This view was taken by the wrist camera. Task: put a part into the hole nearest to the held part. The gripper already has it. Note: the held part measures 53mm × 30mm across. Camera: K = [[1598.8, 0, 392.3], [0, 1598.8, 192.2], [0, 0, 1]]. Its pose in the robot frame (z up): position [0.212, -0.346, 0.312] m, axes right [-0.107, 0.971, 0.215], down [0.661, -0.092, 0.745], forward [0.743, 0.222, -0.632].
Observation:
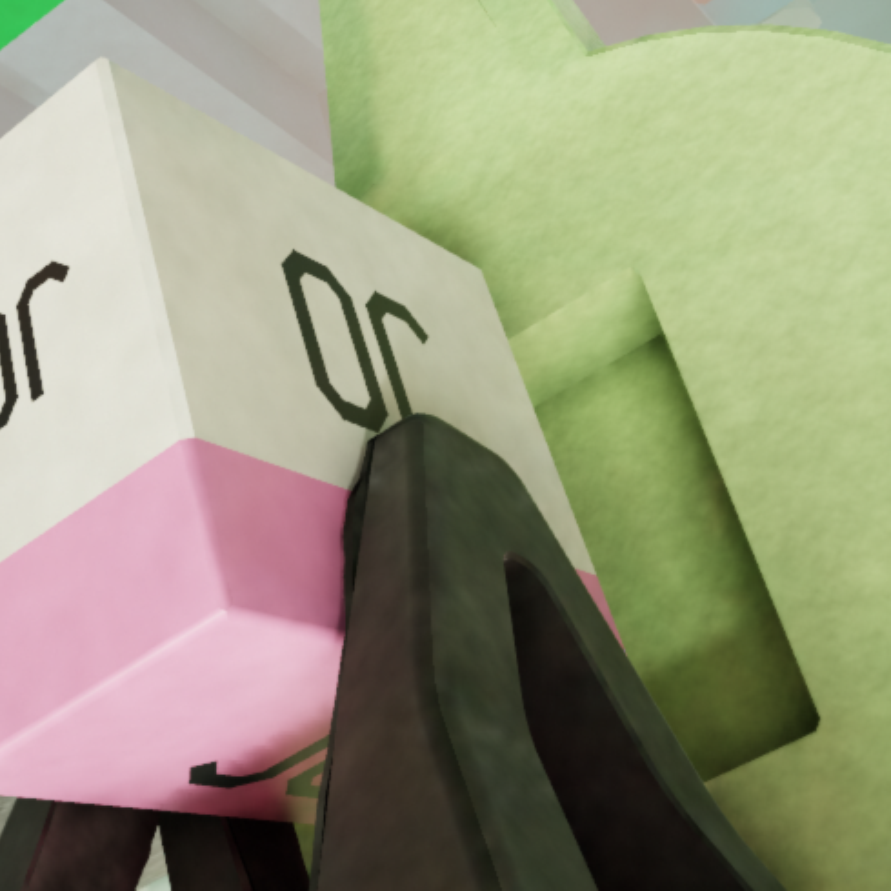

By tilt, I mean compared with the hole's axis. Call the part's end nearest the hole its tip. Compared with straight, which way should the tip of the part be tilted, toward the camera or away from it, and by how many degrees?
Toward the camera, 2°

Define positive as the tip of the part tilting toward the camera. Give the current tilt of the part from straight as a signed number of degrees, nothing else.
-2

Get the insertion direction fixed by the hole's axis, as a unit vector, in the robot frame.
[0.74, 0.68, 0.00]

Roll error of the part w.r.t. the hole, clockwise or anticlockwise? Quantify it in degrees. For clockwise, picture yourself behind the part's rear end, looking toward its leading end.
anticlockwise, 1°

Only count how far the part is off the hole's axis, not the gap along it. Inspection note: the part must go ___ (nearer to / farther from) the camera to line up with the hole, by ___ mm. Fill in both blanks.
Nearer to, 13.6 mm

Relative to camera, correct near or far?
Near

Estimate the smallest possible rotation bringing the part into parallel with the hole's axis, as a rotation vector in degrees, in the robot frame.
[3, -3, -2]
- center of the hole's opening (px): [591, 539]
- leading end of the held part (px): [448, 534]
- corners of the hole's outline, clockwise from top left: [414, 395], [636, 263], [824, 727], [540, 857]
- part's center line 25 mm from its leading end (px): [300, 485]
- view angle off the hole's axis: 33°
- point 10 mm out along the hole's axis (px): [542, 511]
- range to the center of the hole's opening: 17.1 cm
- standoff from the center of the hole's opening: 4.4 mm
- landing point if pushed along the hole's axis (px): [470, 546]
